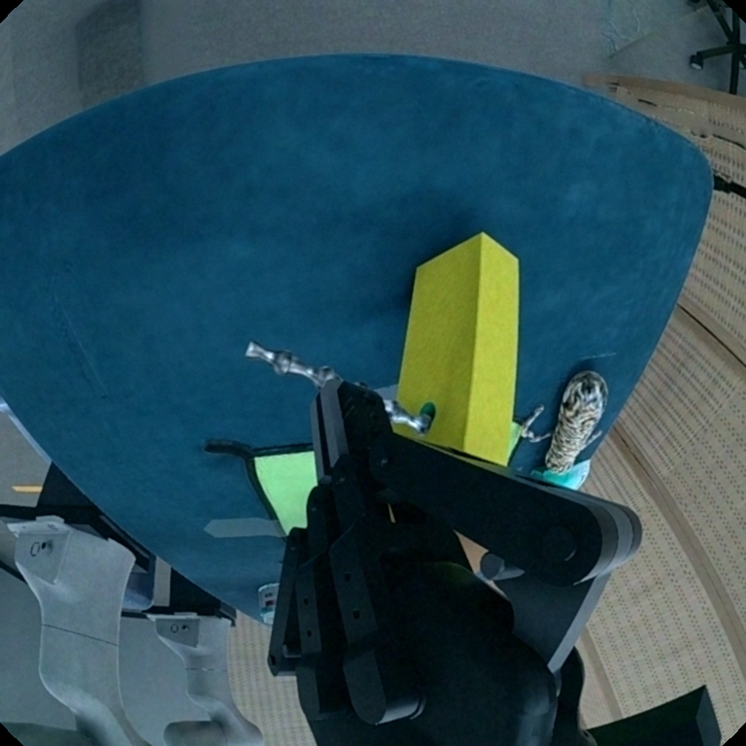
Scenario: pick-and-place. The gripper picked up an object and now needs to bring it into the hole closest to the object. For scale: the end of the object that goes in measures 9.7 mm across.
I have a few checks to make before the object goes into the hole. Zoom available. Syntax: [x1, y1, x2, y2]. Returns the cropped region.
[360, 380, 470, 490]
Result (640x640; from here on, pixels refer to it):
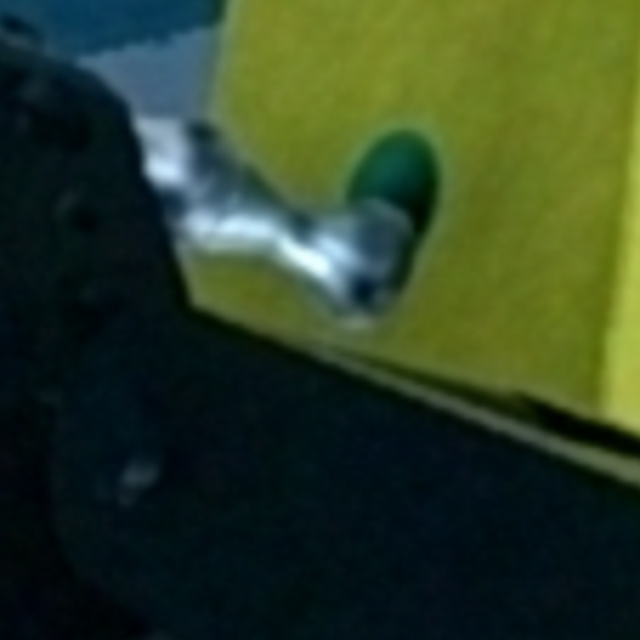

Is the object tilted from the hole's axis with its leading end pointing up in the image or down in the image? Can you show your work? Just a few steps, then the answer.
Leading end at [377, 269]
20 mm back along its center line: [167, 181]
If it were straight, that would be at [168, 214]
The difference has a component of 31.1 px up in the image
At about 13.88 px/mm, that's 31.1 / 13.88 = 2.2 mm
Its back end leans asin(2.2 / 20) = 6° that way, so its leading end points down in the image
Final answer: Down

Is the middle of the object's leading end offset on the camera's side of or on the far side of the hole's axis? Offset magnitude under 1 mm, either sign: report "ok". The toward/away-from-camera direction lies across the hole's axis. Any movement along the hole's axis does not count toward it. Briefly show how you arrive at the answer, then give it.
Leading end at [377, 269], hole at [391, 201]
Gap along the axis ≈ 7.2 mm
Pushed straight in, it lands at [445, 287]
Its miss has a component of 75.6 px towards the camera
Scale that way ≈ 7.93 px/mm
Offset = 75.6 / 7.93 = 9.5 mm
Final answer: Camera's side
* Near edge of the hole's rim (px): [432, 211]
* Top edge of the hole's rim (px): [408, 138]
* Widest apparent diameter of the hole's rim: 130 px
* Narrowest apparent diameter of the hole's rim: 82 px
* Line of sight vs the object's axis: 55°
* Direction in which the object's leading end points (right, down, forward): [0.83, 0.39, 0.40]
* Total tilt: 8°
